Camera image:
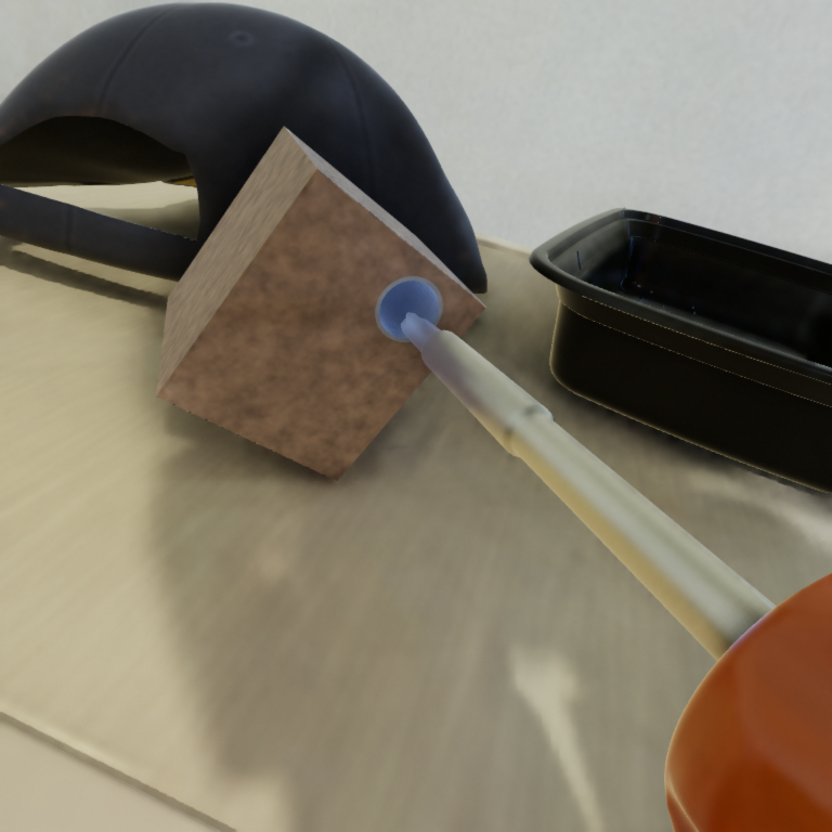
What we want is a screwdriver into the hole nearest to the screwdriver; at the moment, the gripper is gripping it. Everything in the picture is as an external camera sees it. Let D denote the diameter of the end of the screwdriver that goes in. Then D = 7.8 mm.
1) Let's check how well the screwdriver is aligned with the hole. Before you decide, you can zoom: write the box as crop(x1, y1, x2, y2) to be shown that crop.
crop(350, 280, 500, 430)
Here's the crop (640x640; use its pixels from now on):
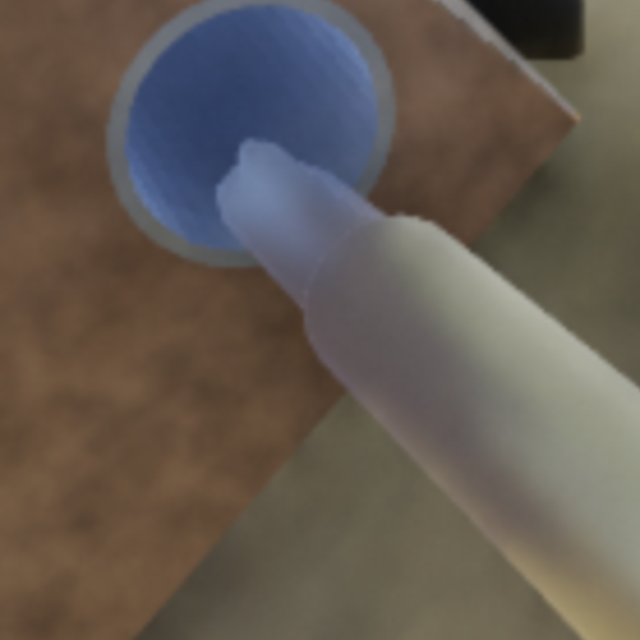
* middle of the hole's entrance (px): (253, 131)
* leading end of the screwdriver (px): (243, 167)
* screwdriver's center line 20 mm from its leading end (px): (374, 288)
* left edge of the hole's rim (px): (125, 146)
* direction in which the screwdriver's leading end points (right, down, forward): [-0.30, -0.41, 0.86]
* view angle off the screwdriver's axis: 23°
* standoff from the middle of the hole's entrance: 0.7 mm
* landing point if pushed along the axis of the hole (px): (239, 161)
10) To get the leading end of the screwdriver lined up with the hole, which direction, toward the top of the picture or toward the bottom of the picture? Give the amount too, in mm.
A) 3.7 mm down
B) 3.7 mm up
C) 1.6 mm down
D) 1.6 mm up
D
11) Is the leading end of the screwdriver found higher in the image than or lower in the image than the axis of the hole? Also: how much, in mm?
1.6 mm lower
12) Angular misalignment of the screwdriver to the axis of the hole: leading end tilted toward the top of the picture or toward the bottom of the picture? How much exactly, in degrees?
8° down
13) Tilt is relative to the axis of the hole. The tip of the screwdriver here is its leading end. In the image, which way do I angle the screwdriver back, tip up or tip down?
Tip up
